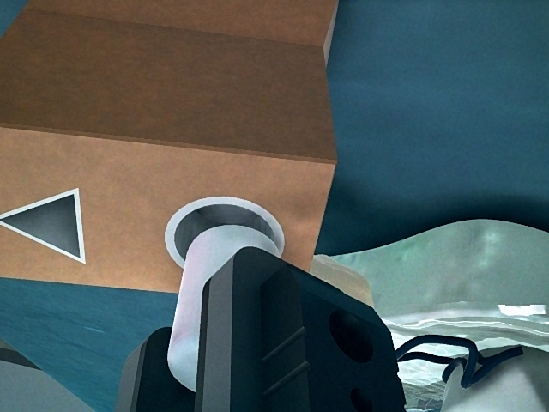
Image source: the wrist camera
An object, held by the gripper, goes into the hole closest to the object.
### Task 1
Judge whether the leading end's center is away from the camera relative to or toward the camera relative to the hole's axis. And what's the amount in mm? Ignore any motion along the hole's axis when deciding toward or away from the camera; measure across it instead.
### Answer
Away, 2.2 mm
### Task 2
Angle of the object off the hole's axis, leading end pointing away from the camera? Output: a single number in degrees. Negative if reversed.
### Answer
0
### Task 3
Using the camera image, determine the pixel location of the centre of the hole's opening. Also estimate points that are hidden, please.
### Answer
(224, 242)
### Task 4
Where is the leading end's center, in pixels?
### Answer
(234, 255)
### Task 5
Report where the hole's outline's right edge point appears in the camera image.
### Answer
(274, 246)
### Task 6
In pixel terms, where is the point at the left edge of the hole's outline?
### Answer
(174, 238)
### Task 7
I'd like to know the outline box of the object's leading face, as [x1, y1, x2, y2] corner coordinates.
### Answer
[187, 220, 281, 287]
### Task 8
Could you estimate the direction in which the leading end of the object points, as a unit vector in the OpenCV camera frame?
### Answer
[0.03, -0.65, 0.76]
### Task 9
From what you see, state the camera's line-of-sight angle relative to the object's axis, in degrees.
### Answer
45°
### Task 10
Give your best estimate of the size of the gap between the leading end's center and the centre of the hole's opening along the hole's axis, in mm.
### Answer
0.7 mm
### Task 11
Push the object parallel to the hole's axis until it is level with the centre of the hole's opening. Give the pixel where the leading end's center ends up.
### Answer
(234, 252)
